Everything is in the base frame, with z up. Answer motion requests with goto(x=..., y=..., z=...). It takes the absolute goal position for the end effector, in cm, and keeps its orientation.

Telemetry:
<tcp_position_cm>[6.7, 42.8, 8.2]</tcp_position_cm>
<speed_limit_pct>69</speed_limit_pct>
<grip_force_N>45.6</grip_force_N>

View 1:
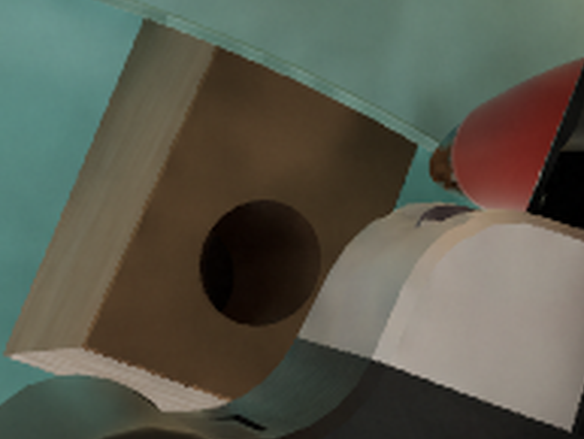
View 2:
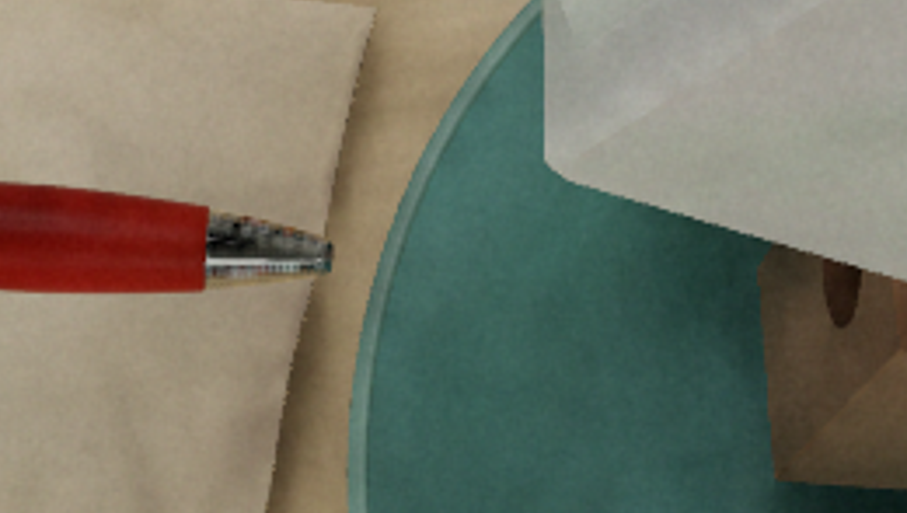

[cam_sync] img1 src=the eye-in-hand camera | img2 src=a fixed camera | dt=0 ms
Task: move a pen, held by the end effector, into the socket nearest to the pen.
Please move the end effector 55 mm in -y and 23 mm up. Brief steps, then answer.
Now at [6.7, 42.8, 8.2]
Move by [0.0, -5.5, 2.3]
x: 6.7 + 0.0 = 6.7
y: 42.8 - 5.5 = 37.3
z: 8.2 + 2.3 = 10.5
Final answer: goto(x=6.7, y=37.3, z=10.5)
